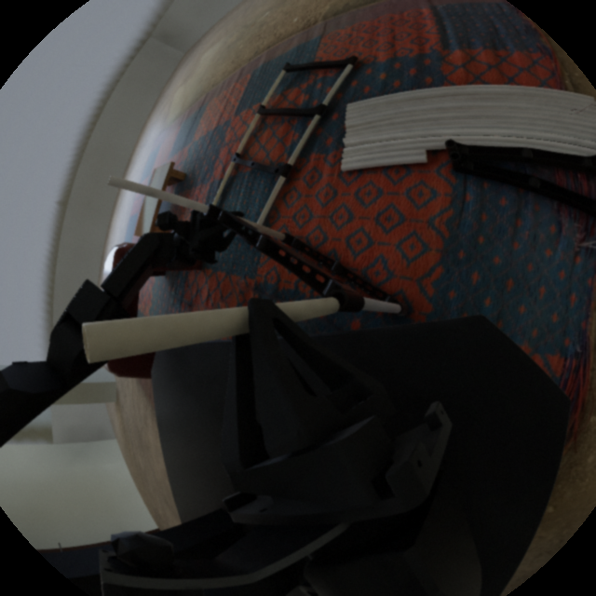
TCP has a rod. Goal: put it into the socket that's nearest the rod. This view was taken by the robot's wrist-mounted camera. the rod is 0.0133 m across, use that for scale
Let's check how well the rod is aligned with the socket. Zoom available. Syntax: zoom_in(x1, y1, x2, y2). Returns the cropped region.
zoom_in(270, 270, 370, 370)
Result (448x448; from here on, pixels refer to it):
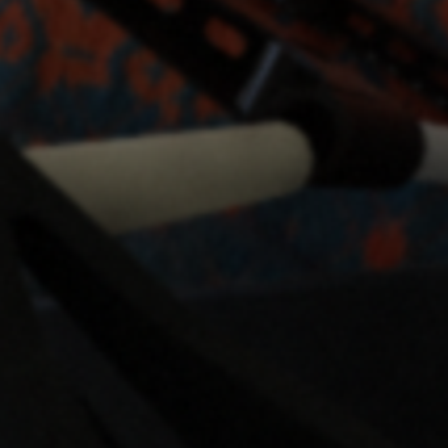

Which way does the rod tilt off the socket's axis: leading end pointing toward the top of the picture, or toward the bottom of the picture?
Up

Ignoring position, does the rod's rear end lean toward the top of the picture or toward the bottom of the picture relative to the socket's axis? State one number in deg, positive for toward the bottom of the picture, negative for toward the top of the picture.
7

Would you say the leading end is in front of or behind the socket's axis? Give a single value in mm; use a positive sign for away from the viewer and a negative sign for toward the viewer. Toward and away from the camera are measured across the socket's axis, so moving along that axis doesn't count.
1

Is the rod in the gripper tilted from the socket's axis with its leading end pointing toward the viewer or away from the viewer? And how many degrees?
6° away

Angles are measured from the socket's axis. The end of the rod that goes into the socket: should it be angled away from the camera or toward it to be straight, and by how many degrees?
Toward the camera, 6°
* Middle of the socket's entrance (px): (305, 134)
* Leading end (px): (279, 158)
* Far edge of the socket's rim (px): (274, 131)
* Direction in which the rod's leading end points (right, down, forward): [0.55, -0.05, 0.83]
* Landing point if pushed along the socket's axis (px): (296, 160)
